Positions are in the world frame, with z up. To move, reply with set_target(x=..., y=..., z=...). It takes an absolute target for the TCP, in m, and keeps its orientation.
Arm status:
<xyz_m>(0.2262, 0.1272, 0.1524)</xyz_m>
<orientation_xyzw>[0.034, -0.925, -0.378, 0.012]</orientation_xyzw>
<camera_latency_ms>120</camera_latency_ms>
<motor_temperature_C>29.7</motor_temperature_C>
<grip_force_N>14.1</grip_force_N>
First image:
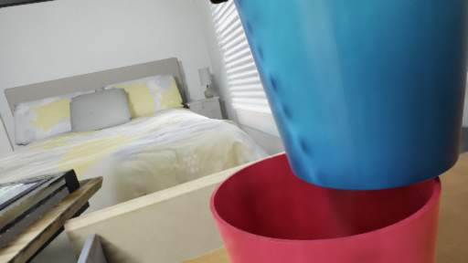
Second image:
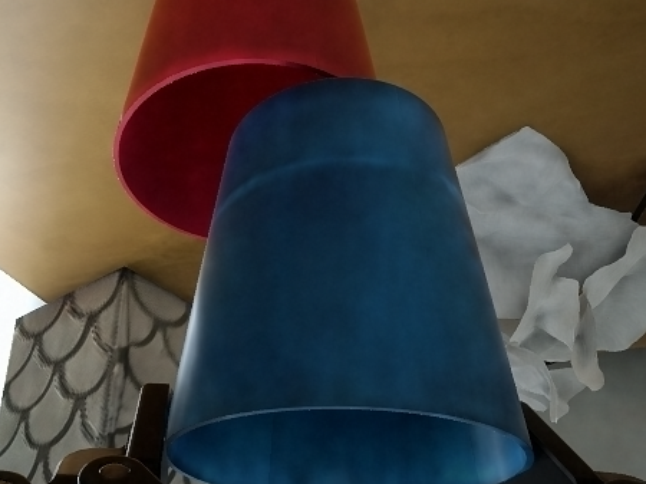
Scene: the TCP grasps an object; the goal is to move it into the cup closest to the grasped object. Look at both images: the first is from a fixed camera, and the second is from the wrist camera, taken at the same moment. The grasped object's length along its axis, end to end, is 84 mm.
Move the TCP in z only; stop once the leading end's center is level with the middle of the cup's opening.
set_target(x=0.2262, y=0.1272, z=0.1502)
